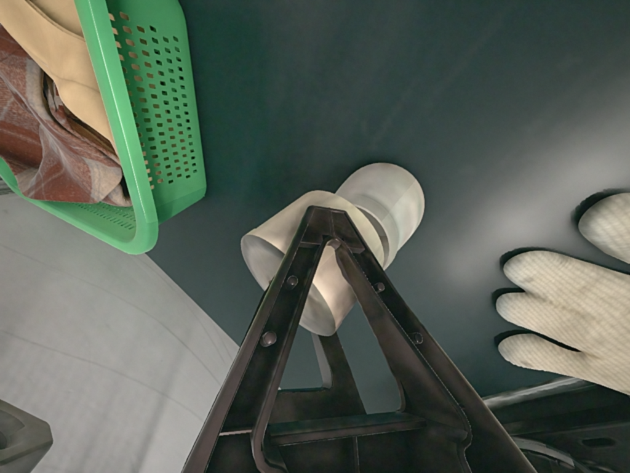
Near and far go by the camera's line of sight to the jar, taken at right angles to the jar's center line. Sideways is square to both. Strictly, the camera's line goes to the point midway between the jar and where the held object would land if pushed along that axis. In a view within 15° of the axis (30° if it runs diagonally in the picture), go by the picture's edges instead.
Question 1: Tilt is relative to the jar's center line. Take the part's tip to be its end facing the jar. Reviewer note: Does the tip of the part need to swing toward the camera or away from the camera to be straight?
The tip needs to swing 23° away from the camera.

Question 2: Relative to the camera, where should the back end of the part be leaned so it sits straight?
Toward the camera

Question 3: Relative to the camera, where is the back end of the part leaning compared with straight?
Away from the camera

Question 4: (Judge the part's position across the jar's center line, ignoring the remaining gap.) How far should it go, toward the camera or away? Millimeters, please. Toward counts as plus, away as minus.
-5.8 mm

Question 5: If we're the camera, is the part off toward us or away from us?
toward us

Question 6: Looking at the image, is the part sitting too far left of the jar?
Yes

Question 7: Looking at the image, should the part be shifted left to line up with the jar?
No

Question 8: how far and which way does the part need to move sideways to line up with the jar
6.2 mm right

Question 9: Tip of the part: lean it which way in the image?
Left
